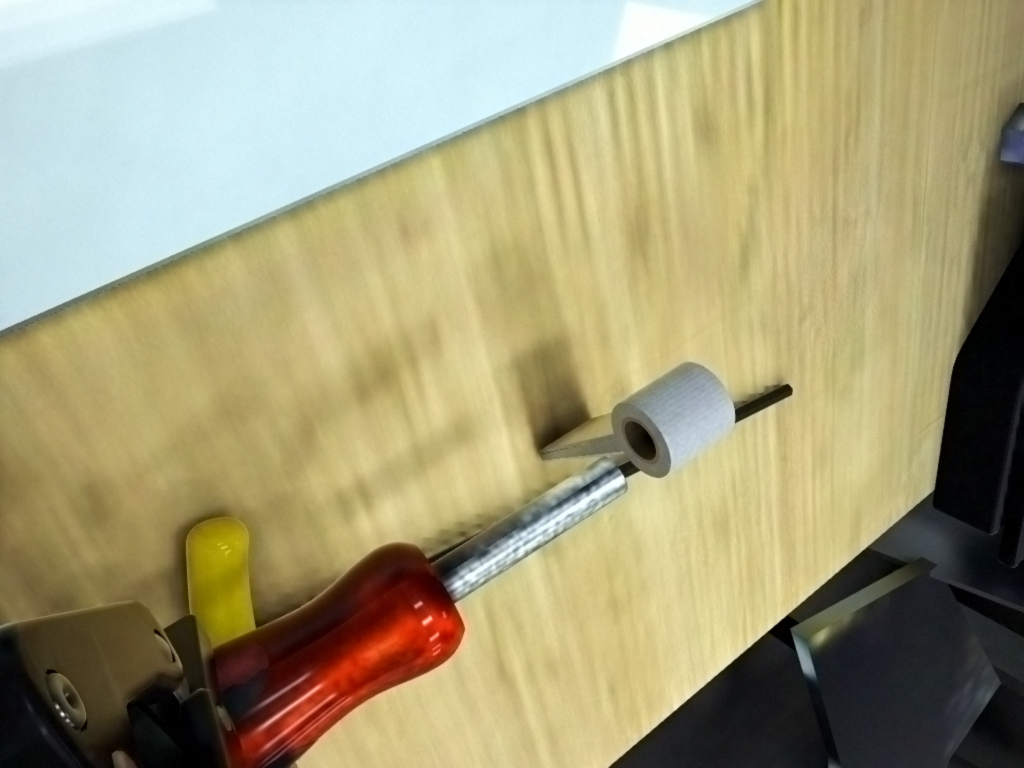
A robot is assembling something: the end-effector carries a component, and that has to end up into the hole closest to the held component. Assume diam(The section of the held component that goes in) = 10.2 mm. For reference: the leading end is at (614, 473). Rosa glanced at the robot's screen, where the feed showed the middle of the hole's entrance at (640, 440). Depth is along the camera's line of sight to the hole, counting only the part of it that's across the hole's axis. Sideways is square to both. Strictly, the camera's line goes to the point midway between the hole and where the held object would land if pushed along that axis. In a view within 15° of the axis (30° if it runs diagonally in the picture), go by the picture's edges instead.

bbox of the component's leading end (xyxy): [602, 455, 628, 492]
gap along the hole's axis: 10.9 mm
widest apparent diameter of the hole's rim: 45 px
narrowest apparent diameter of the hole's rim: 22 px
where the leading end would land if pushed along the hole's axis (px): (647, 451)
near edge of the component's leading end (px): (621, 469)
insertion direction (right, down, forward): [0.79, -0.45, 0.41]
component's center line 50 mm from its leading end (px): (437, 586)
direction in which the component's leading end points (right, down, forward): [0.83, -0.47, 0.29]
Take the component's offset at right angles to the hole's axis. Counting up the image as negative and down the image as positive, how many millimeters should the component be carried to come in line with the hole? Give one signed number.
-3.3 mm
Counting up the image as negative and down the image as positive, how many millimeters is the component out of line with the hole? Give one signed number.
+3.3 mm
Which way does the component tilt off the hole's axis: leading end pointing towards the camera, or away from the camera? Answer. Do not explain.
towards
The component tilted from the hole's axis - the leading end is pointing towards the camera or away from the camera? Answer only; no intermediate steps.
towards
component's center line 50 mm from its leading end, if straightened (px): (443, 588)
